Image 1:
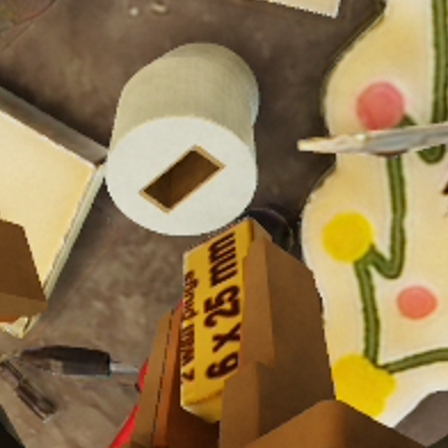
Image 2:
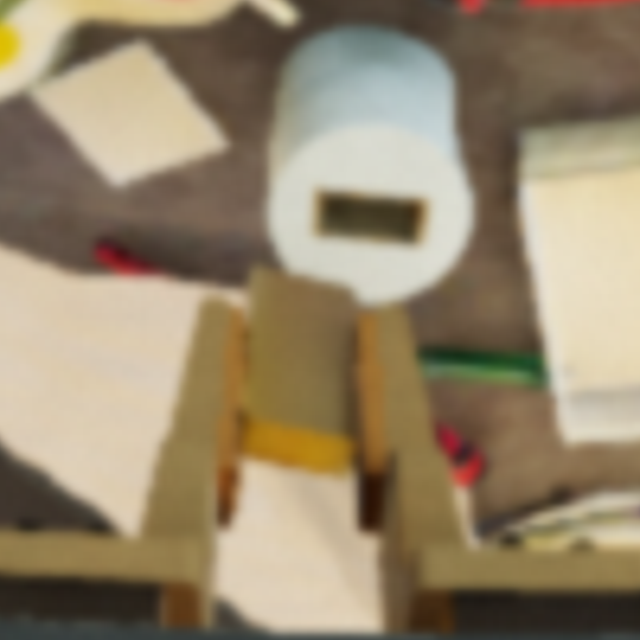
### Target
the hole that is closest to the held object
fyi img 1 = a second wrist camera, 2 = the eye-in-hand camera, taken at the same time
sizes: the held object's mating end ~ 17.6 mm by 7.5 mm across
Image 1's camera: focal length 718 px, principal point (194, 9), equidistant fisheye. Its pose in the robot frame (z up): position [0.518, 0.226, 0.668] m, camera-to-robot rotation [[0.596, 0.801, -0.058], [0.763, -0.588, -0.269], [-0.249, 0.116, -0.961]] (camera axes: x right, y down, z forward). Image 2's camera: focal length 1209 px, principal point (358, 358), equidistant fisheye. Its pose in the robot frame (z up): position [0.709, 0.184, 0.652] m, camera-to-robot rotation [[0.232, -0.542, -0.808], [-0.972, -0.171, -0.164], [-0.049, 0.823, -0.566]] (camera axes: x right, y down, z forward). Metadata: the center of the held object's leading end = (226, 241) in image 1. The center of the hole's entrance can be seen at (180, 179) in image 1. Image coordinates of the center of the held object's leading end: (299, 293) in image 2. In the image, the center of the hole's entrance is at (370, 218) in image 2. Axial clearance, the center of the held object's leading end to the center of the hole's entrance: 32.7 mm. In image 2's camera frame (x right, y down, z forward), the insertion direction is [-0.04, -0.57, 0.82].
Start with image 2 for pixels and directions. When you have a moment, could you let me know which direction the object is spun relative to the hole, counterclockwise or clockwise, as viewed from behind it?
Clockwise
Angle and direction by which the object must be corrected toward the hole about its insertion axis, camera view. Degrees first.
9.3° counterclockwise
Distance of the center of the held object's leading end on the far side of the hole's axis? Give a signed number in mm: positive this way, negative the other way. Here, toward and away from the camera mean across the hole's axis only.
-4.2
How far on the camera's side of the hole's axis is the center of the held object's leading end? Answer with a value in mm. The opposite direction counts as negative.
4.2
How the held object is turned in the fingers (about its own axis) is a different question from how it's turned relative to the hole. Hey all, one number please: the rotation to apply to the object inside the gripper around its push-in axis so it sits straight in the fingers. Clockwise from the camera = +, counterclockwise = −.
-12.4°
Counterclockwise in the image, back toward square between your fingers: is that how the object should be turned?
Yes
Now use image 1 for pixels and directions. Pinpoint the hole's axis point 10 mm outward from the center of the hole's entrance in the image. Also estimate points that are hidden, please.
(179, 204)
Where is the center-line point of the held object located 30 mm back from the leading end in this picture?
(228, 350)
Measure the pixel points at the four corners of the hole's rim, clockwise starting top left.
(142, 191), (193, 147), (220, 168), (168, 210)
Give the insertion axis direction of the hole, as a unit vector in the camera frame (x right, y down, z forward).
[0.02, -0.40, 0.92]
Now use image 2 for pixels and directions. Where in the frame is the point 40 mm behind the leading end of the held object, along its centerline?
(301, 447)
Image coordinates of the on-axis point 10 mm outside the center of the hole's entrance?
(372, 244)
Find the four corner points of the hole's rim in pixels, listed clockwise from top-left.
(322, 192), (424, 201), (416, 243), (317, 234)
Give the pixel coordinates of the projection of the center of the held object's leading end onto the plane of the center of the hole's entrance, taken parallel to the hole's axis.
(300, 201)
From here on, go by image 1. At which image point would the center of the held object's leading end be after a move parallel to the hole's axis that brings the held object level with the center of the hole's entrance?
(223, 153)
